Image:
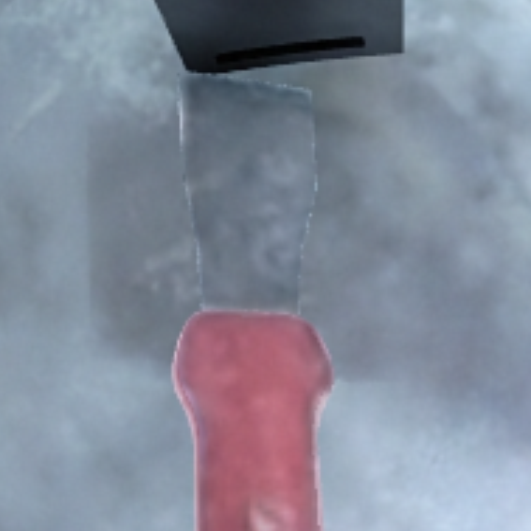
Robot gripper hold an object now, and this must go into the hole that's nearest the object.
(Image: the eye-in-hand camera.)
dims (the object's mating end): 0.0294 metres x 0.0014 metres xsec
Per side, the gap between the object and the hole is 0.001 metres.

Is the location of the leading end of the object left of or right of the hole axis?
left
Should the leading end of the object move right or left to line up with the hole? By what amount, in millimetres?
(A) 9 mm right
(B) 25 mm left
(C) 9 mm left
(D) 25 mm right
A
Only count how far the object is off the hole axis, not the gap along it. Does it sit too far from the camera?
Yes.
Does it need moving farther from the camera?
No.
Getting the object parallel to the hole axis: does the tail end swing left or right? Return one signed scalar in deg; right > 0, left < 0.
-0.6
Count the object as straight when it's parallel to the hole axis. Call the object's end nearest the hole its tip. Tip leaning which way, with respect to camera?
Toward the camera.
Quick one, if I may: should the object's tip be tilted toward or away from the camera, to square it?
Away
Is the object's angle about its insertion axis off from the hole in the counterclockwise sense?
No.
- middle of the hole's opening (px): [289, 49]
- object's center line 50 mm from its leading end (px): [254, 294]
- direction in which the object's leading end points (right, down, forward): [-0.03, -0.99, 0.15]
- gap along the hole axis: 3 mm
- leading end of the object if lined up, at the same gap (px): [289, 59]
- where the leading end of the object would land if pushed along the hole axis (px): [245, 69]
